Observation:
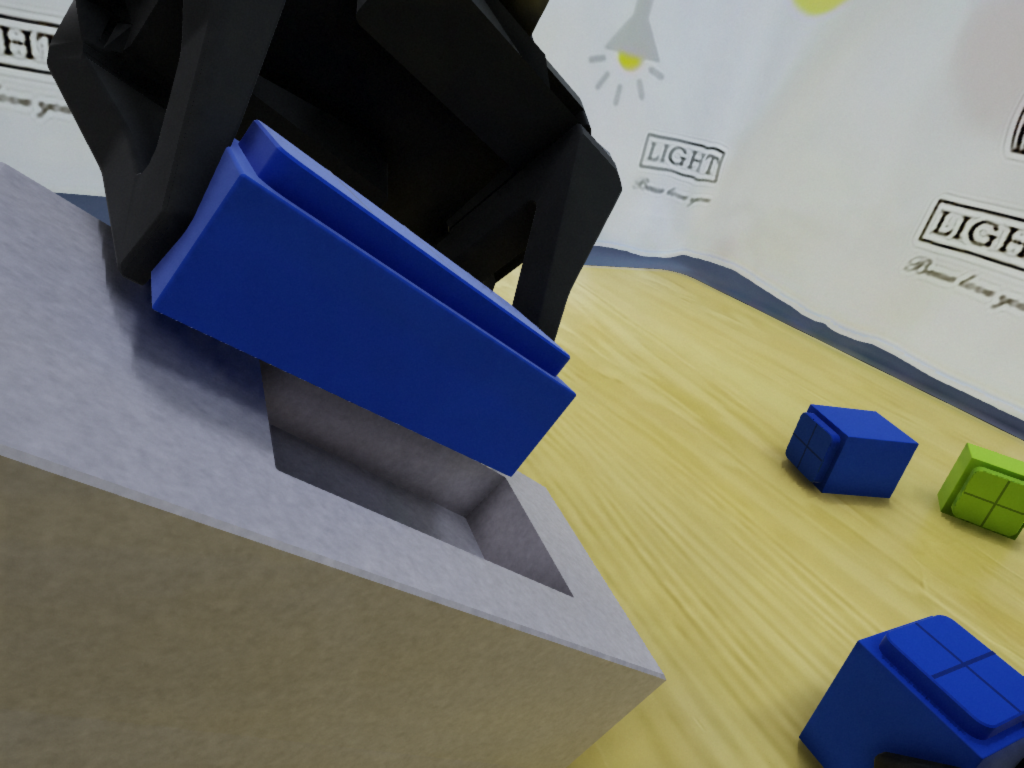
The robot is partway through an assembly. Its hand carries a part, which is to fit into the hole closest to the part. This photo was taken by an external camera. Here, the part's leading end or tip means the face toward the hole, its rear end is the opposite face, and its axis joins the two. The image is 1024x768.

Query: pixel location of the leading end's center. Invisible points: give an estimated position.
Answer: (344, 363)
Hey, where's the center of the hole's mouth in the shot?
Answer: (426, 474)
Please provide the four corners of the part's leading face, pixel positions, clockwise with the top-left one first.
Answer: (148, 229), (447, 392), (511, 478), (150, 309)
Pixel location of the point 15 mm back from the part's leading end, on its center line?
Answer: (396, 292)
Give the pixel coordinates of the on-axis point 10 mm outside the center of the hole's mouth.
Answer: (462, 437)
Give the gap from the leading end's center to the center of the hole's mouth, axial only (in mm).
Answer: 7.7
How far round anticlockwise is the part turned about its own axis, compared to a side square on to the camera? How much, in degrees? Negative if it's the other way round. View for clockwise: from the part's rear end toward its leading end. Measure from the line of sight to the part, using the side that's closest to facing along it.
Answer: +27
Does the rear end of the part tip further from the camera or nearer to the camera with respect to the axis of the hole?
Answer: Further
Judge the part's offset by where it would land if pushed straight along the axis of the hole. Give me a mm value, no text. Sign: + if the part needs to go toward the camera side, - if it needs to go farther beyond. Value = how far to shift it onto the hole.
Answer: -7.3
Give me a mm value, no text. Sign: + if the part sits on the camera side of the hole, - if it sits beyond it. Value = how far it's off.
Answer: 7.3
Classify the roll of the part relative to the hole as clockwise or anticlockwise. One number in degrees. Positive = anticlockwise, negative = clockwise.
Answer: +1
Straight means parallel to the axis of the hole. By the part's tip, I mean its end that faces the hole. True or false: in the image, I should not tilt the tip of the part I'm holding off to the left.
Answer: False
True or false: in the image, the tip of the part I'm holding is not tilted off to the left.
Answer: True
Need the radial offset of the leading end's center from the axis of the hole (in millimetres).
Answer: 24.8
